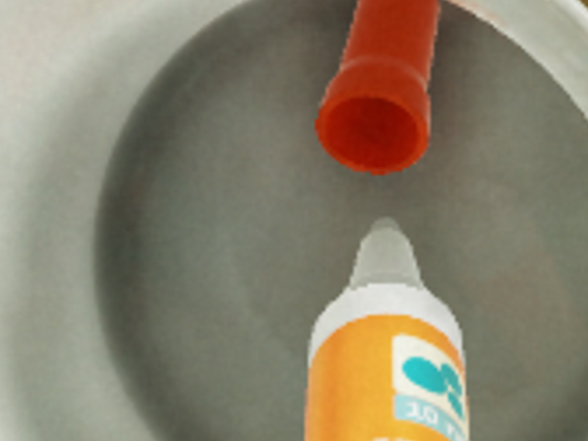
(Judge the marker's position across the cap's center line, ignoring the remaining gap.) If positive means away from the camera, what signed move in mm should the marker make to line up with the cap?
+3.2 mm

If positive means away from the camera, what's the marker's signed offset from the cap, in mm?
-3.2 mm

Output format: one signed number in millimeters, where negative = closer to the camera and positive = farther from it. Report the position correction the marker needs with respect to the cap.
3.2

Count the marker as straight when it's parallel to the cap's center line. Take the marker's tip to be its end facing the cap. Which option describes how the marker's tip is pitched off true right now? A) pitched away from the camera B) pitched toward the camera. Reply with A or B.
A

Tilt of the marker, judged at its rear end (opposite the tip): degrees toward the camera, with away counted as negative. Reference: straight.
17°

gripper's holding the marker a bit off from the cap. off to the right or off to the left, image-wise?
to the right

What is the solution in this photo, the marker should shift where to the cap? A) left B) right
A

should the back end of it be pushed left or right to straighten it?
left
